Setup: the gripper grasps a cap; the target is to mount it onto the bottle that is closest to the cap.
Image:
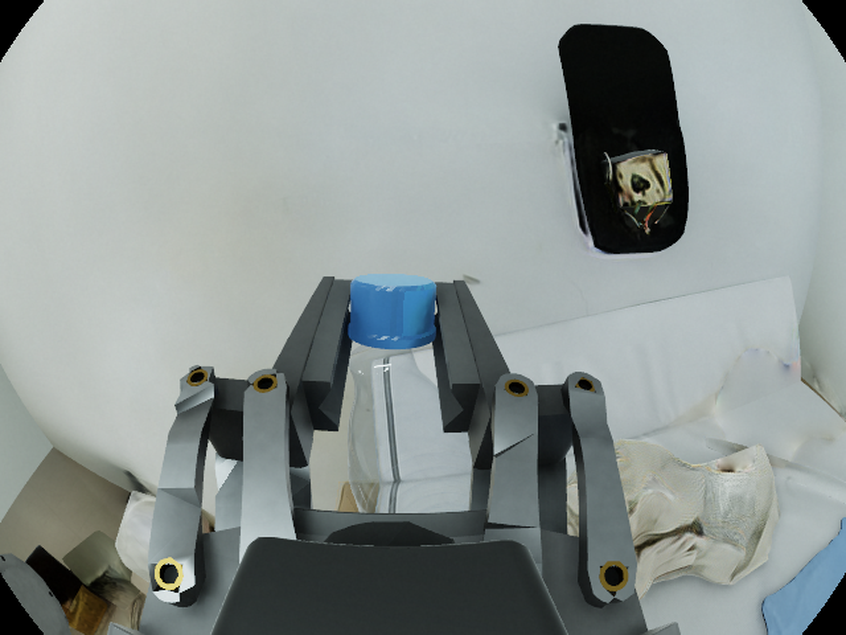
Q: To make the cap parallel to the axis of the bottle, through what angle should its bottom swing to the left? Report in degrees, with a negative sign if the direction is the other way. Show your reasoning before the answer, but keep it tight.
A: Bottom at (391,334)
20 mm back along its center line: (393,281)
If it were straight, that would be at (378,285)
The difference has a component of 16.1 px to the right
At about 2.8 px/mm, that's 16.1 / 2.8 = 5.8 mm
Its upper end leans asin(5.8 / 20) = 17° that way, so its bottom points to the left
Answer: -17

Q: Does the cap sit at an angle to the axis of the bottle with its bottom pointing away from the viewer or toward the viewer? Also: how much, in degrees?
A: 8° toward

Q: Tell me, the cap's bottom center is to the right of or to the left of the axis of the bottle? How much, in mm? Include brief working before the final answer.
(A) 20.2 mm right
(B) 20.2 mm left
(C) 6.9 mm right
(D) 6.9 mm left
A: Bottom at (391,334), bottle at (379,353)
Gap along the axis ≈ 8.1 mm
Pushed straight on, it lands at (397,352)
Its miss has a component of 17.7 px to the right
Scale that way ≈ 2.56 px/mm
Offset = 17.7 / 2.56 = 6.9 mm
Answer: C

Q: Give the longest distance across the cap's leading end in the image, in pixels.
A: 87

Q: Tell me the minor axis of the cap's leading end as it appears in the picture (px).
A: 28

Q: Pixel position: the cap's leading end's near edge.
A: (400,349)

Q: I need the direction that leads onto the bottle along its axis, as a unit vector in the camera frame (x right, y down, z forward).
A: [0.20, 0.87, 0.45]

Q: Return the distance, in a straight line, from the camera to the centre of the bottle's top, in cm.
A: 13.4 cm

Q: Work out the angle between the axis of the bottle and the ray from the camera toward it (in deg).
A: 60

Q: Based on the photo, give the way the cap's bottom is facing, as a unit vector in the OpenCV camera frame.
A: [-0.05, 0.96, 0.26]

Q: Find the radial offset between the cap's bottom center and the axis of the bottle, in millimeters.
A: 7.5
